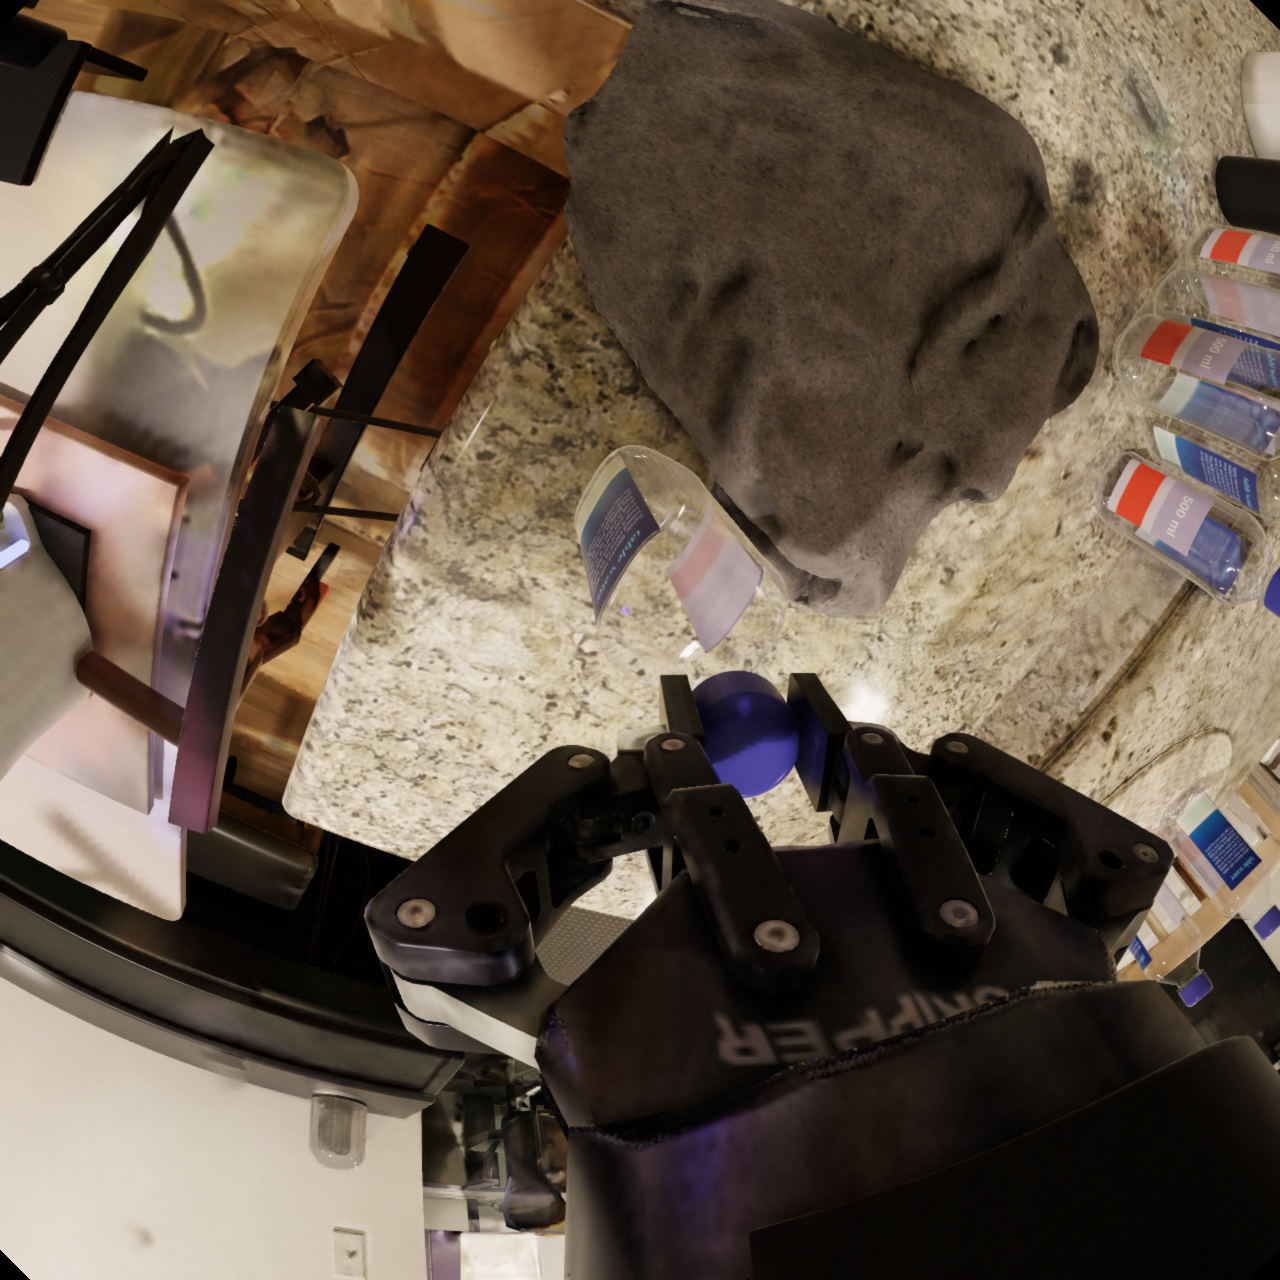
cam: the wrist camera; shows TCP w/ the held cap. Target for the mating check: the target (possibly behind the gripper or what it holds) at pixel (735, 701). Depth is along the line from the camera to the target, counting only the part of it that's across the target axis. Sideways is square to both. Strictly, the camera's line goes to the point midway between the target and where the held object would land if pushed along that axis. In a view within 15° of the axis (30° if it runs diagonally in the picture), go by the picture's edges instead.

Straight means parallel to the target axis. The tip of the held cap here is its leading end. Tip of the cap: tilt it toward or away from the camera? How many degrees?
Toward, 18°

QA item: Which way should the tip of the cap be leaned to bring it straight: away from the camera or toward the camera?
The tip should be leaned 18° toward the camera.

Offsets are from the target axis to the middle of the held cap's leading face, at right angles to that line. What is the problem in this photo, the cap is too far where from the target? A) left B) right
A
